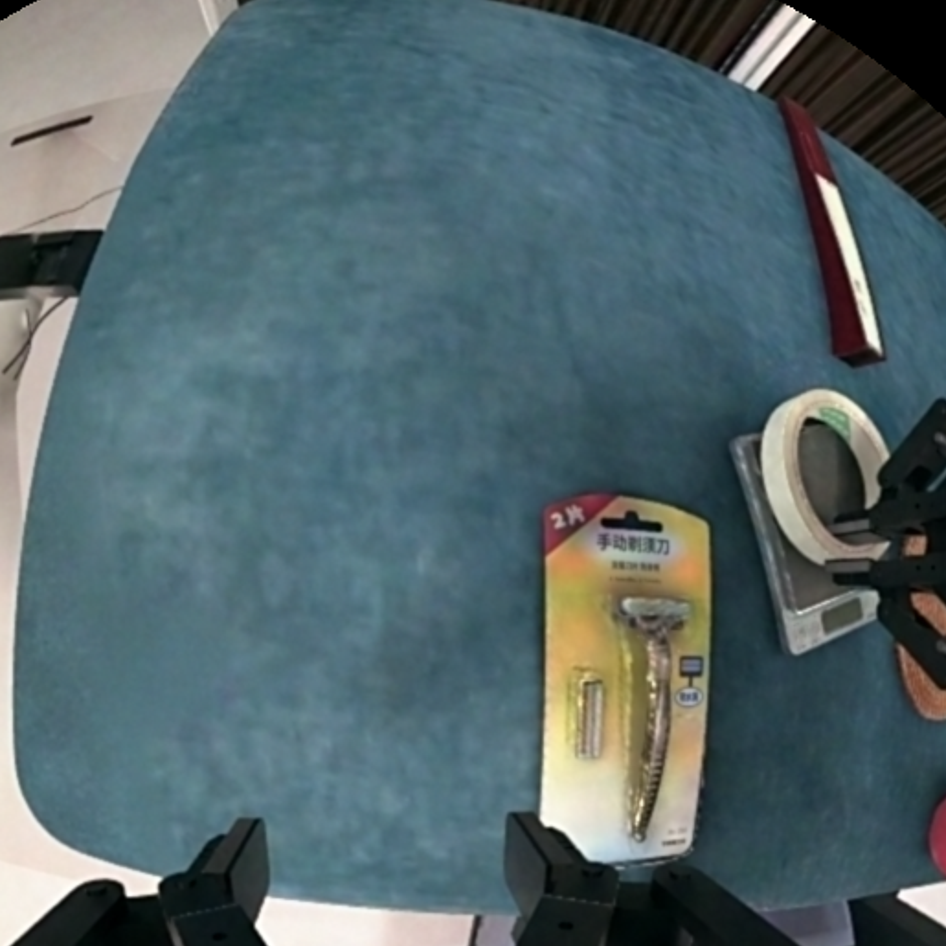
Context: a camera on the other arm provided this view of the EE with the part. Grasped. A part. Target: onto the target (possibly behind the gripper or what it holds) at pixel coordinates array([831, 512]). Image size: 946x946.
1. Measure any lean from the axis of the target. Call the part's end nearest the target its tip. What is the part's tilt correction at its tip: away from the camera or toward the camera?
The tip needs 3° toward the camera.
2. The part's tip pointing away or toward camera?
away
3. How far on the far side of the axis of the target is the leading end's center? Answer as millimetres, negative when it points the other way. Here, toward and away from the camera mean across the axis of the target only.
-5
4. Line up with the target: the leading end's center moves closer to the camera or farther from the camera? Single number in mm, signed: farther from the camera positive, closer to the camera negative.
5
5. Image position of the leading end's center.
(823, 481)
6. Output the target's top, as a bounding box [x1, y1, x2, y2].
[747, 424, 892, 616]
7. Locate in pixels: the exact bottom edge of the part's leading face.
(844, 565)
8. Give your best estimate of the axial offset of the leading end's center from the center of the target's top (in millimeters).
5 mm
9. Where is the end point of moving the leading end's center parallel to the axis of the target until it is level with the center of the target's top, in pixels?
(817, 482)
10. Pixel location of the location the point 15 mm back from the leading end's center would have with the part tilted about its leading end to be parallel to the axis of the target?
(841, 476)
